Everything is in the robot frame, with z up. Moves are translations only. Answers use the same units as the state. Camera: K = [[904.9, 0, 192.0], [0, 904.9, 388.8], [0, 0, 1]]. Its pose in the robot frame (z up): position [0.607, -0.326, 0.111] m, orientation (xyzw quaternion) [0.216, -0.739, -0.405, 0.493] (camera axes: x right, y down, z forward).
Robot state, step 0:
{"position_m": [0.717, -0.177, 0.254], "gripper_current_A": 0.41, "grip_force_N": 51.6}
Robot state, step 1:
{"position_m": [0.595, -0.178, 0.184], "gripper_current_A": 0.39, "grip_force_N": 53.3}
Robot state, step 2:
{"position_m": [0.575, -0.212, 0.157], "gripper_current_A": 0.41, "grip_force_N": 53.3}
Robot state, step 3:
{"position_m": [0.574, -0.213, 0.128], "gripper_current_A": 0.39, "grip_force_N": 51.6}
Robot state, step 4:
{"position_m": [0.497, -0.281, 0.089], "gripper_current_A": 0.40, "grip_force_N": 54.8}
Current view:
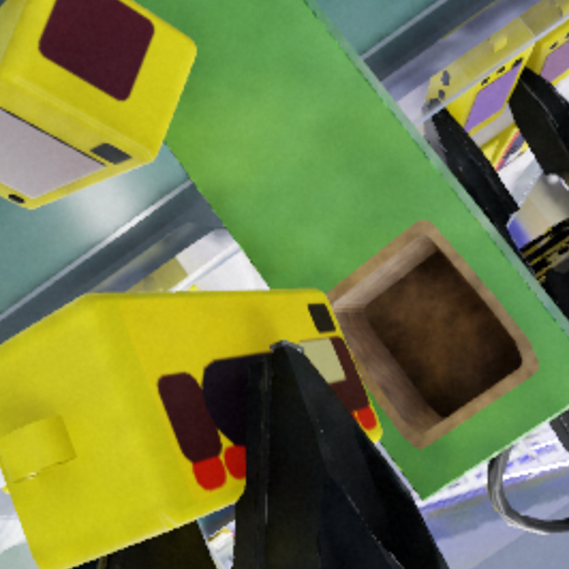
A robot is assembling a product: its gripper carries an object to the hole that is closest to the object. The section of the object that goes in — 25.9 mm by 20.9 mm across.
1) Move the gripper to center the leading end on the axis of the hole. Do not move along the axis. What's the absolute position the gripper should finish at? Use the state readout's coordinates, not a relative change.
[0.497, -0.297, 0.092]
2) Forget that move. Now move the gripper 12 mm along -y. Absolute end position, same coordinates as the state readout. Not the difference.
[0.497, -0.293, 0.089]
